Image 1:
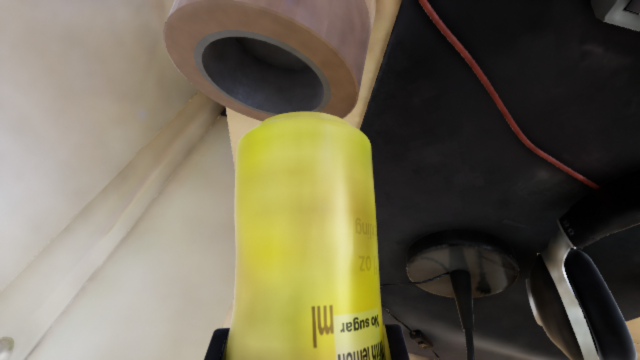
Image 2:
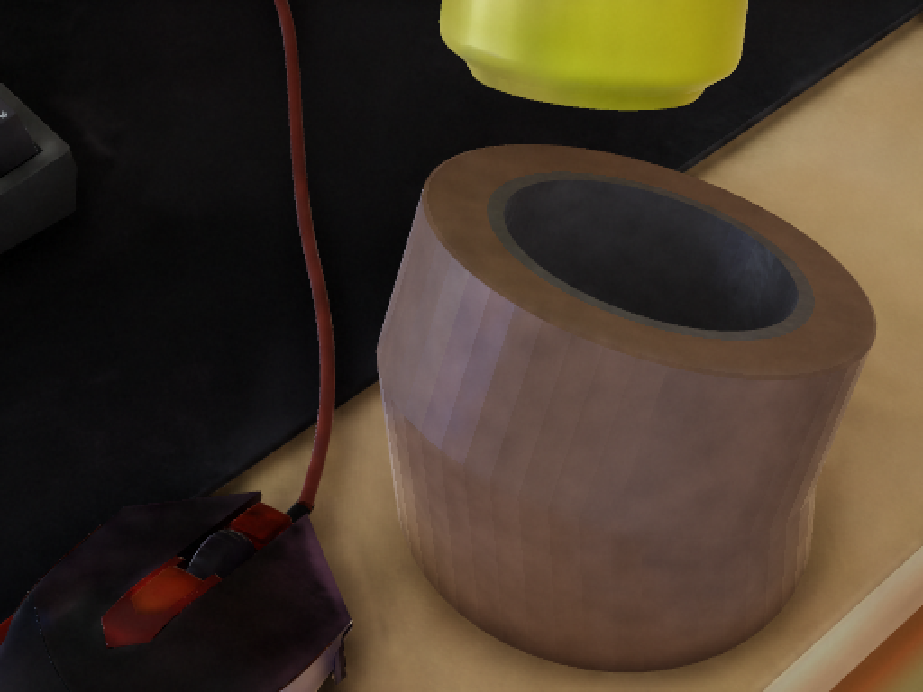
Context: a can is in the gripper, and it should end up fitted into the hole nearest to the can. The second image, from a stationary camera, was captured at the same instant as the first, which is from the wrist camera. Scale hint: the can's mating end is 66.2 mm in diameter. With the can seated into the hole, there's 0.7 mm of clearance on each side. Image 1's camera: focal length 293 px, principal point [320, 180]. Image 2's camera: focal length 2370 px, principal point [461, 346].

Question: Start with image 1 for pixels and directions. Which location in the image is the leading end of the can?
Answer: [304, 135]

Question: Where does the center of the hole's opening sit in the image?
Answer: [264, 83]

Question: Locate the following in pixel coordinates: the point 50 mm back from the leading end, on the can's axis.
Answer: [305, 234]

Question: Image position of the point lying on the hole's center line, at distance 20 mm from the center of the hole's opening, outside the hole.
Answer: [255, 115]

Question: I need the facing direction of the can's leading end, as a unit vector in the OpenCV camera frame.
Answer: [-0.02, -0.96, 0.27]

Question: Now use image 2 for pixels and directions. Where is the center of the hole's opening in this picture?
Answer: [651, 251]

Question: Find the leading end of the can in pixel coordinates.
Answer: [583, 84]

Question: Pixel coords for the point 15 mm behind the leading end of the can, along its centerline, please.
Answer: [592, 16]

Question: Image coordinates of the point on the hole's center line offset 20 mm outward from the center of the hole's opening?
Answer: [679, 170]

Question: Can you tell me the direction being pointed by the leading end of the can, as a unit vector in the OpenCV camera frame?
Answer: [-0.11, 0.94, 0.32]

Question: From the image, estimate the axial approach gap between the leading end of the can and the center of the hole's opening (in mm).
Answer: 27 mm

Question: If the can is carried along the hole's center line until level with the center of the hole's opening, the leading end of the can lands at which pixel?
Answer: [548, 192]

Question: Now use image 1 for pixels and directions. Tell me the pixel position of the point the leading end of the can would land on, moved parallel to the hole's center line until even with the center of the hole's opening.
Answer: [315, 89]

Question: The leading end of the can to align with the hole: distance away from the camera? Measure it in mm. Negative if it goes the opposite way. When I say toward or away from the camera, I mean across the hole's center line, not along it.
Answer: 10

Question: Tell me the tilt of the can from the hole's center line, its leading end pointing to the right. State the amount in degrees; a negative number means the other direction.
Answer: -12
